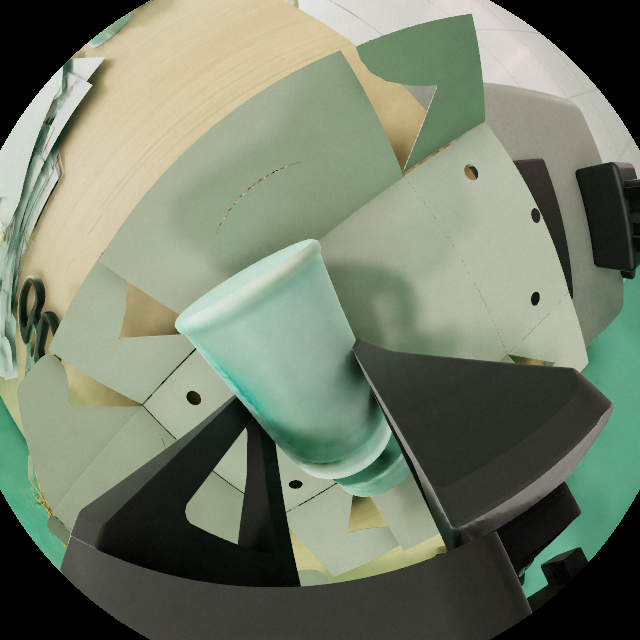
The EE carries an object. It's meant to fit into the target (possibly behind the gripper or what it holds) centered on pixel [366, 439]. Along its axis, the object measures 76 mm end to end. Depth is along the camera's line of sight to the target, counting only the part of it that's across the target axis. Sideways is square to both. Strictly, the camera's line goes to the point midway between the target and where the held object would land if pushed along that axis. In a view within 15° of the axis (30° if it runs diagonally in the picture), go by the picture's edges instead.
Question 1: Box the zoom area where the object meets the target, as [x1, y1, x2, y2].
[180, 260, 520, 600]
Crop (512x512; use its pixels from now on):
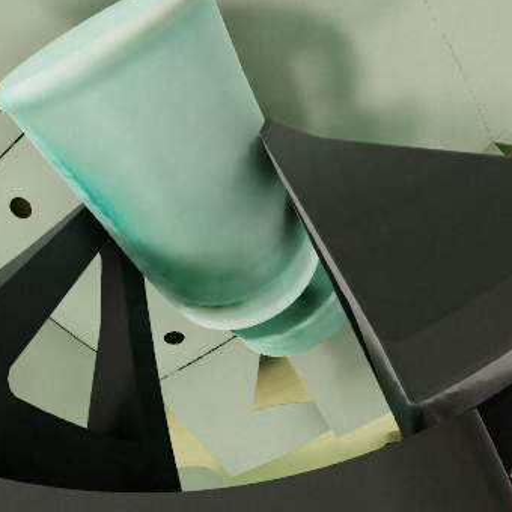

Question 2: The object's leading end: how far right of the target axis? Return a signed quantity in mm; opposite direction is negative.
-6.1

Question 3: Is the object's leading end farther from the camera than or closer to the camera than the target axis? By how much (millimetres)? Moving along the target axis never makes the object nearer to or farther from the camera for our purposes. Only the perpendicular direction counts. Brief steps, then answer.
Leading end at (241, 259), target at (281, 269)
Gap along the axis ≈ 15.5 mm
Pushed straight in, it lands at (271, 286)
Its miss has a component of 4.7 px closer to the camera
Scale that way ≈ 1.93 px/mm
Offset = 4.7 / 1.93 = 2.4 mm
Final answer: closer, 2.4 mm

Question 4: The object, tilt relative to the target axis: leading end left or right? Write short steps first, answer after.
Leading end at (241, 259)
50 mm back along its center line: (154, 126)
If it were straight, that would be at (120, 136)
The difference has a component of 31.1 px right
At about 4.19 px/mm, that's 31.1 / 4.19 = 7.4 mm
Its back end leans asin(7.4 / 50) = 9° that way, so its leading end points left
Final answer: left

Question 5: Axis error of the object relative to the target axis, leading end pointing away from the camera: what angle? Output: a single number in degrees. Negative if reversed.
14

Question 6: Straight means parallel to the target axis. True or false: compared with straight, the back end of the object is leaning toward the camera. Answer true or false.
true
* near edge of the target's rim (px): (322, 304)
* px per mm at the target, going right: 3.1
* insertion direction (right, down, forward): [0.63, 0.75, 0.19]
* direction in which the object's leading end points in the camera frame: [0.43, 0.82, 0.38]
